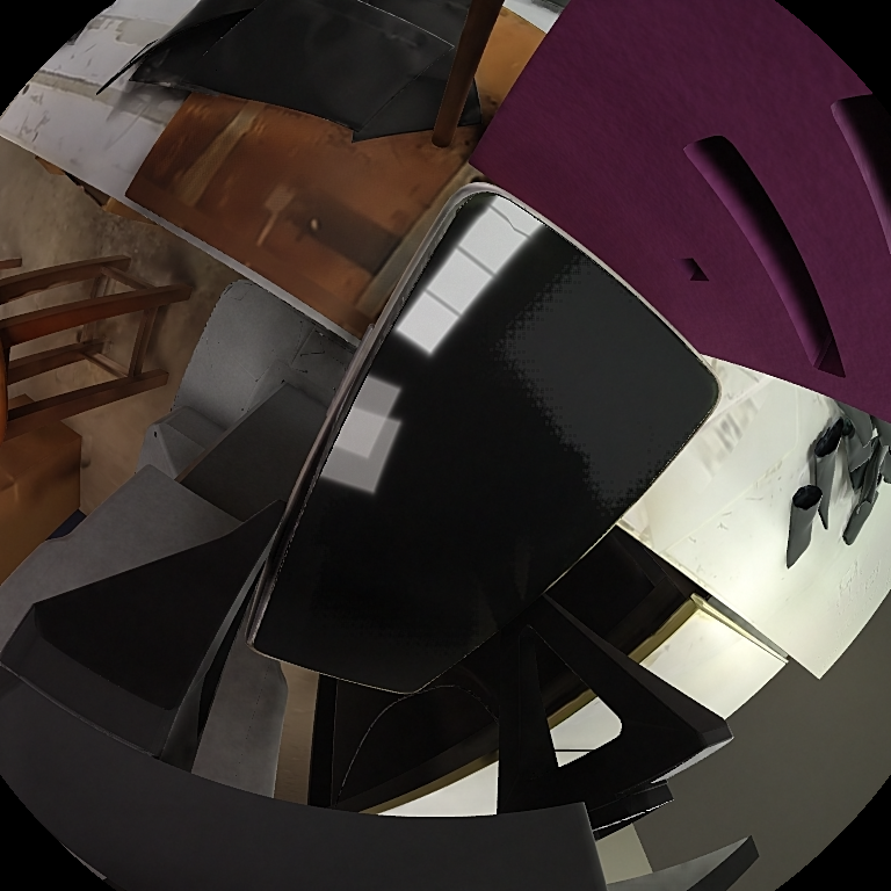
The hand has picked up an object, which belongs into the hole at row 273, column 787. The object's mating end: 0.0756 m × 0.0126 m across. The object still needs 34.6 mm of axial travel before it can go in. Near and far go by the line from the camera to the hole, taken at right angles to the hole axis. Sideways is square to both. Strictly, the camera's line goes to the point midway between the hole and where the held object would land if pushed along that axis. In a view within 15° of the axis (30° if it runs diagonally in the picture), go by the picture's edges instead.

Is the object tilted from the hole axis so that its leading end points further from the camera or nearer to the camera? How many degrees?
Nearer, 11.6°
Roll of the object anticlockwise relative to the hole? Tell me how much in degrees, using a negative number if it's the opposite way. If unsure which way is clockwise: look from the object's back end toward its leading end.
-1.1
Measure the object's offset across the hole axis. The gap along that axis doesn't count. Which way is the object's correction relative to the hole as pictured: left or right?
Right
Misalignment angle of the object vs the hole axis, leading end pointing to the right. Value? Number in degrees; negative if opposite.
1.2
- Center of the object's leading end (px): (624, 283)
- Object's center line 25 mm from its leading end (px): (556, 379)
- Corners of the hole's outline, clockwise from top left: (679, 147), (723, 131), (846, 379), (811, 367)
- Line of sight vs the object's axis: 79.5°
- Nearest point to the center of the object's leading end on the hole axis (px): (728, 381)
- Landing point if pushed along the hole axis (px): (695, 181)
